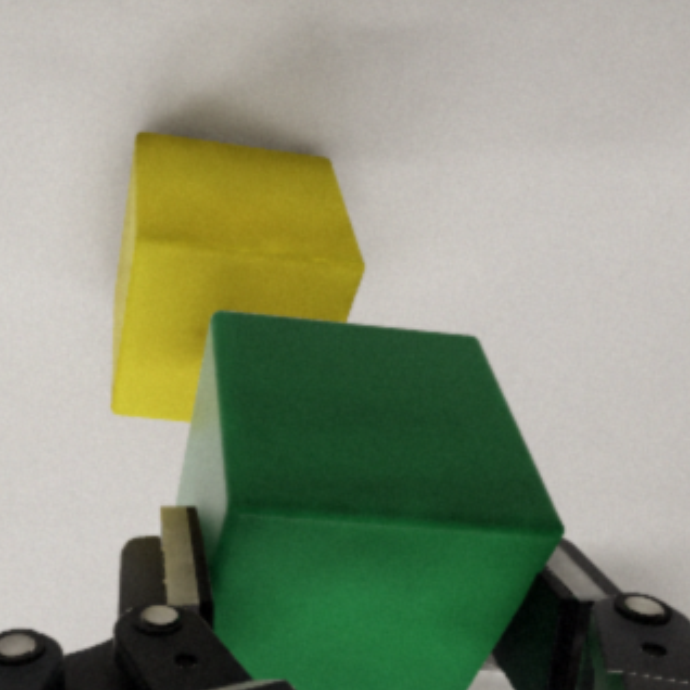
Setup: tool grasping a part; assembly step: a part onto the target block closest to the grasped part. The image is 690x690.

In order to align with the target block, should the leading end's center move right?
no

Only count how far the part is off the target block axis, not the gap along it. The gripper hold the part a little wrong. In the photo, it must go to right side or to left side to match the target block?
Left side

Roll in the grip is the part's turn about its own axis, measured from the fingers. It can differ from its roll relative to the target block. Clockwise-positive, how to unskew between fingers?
-7°

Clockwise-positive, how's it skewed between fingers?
+7°

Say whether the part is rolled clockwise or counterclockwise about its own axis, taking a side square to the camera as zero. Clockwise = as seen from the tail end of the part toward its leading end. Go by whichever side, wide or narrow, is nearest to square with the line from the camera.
clockwise

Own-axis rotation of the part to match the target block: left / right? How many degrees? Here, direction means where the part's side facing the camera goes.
right, 1°

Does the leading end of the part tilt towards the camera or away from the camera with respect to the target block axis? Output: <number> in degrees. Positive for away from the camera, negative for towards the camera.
+1
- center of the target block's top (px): (230, 346)
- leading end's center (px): (315, 423)
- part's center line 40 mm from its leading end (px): (348, 579)
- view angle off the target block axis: 37°
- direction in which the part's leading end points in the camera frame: [-0.03, -0.69, 0.73]
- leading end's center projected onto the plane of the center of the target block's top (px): (296, 332)
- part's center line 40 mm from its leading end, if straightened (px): (349, 582)
